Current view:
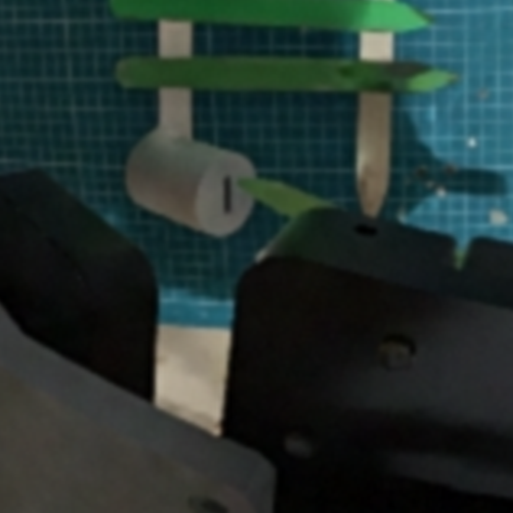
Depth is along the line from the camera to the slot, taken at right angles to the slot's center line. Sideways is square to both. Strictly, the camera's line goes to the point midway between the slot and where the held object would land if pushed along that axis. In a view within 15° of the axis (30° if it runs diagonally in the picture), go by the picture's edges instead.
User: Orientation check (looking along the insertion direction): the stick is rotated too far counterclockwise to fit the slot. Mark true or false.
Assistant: True
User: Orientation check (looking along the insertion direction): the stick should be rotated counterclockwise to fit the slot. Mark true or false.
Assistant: False
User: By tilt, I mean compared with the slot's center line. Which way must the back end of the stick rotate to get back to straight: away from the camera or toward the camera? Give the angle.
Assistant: Toward the camera, 10°
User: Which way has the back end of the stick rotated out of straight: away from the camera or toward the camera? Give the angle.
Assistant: Away from the camera, 10°
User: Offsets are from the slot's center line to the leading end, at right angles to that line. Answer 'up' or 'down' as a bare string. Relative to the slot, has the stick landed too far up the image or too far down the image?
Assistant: up
